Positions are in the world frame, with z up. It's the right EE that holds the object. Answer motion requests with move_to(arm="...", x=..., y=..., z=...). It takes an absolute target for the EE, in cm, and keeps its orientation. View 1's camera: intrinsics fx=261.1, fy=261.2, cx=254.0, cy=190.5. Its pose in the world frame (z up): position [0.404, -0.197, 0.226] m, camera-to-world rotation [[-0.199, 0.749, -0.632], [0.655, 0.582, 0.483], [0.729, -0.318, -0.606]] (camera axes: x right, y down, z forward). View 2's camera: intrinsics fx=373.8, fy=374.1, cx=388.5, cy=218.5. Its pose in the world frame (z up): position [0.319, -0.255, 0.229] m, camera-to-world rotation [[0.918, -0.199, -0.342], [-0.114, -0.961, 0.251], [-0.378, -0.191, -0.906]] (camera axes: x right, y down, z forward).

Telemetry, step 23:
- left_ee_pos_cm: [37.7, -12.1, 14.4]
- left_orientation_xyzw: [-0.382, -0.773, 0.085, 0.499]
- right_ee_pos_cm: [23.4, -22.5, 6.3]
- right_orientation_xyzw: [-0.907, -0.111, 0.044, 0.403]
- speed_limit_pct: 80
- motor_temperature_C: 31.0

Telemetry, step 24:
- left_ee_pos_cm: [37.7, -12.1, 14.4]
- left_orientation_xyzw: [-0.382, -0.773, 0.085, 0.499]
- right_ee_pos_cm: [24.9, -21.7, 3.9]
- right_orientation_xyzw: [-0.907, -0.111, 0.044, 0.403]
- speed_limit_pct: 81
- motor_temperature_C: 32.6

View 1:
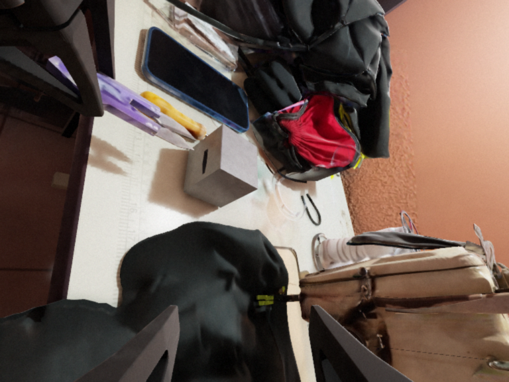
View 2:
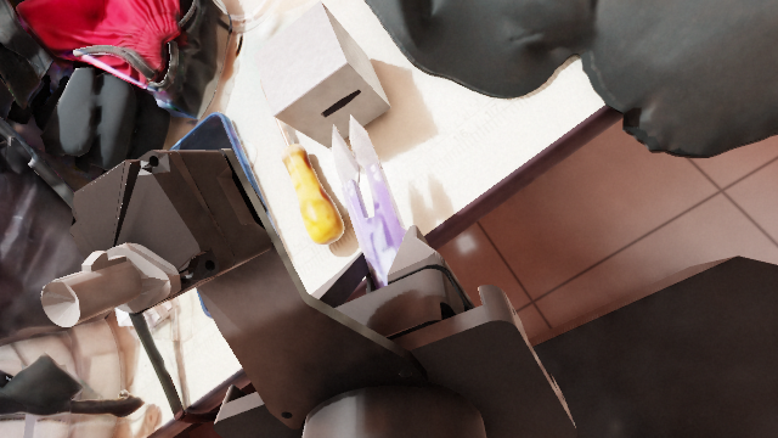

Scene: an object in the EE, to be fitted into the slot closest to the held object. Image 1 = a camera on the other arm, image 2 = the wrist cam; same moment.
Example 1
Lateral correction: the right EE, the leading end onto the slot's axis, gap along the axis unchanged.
move_to(arm="right", x=24.8, y=-21.7, z=2.3)
